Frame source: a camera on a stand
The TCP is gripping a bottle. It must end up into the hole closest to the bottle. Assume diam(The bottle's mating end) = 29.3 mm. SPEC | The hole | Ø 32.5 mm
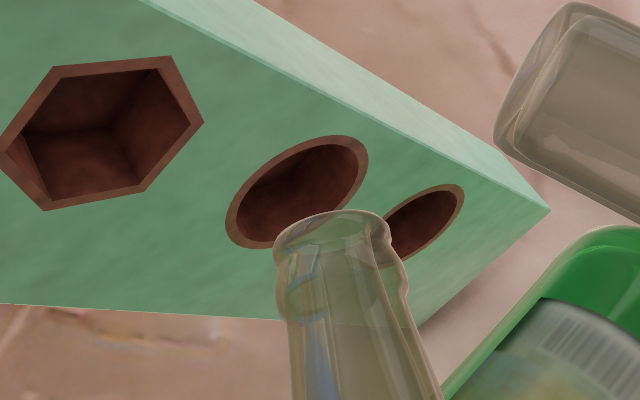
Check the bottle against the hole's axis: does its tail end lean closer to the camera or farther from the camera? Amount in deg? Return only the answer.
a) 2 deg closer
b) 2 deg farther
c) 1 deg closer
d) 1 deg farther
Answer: b
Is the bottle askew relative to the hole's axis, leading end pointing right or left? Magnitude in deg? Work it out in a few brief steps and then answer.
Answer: Leading end at (328, 233)
30 mm back along its center line: (357, 362)
If it were straight, that would be at (401, 341)
The difference has a component of 48.8 px left
At about 4.81 px/mm, that's 48.8 / 4.81 = 10.1 mm
Its tail end leans asin(10.1 / 30) = 20° that way, so its leading end points right
Final answer: 20 deg right
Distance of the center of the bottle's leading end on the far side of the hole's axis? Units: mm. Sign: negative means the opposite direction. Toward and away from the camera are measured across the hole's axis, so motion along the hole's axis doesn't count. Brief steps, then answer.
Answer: Leading end at (328, 233), hole at (299, 195)
Gap along the axis ≈ 12.3 mm
Pushed straight in, it lands at (302, 194)
Its miss has a component of 1.3 px farther from the camera
Scale that way ≈ 2.16 px/mm
Offset = 1.3 / 2.16 = 0.6 mm
Final answer: 0.6
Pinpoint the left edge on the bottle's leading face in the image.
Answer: (274, 249)
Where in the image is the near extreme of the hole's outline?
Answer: (277, 163)
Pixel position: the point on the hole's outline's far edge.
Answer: (317, 222)
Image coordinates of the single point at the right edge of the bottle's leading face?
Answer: (384, 217)
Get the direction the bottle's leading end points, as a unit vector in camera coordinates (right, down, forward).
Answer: [-0.19, -0.88, 0.43]
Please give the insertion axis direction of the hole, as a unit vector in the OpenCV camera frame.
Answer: [-0.49, -0.72, 0.49]
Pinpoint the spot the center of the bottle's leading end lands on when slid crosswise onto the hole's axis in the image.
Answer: (325, 234)
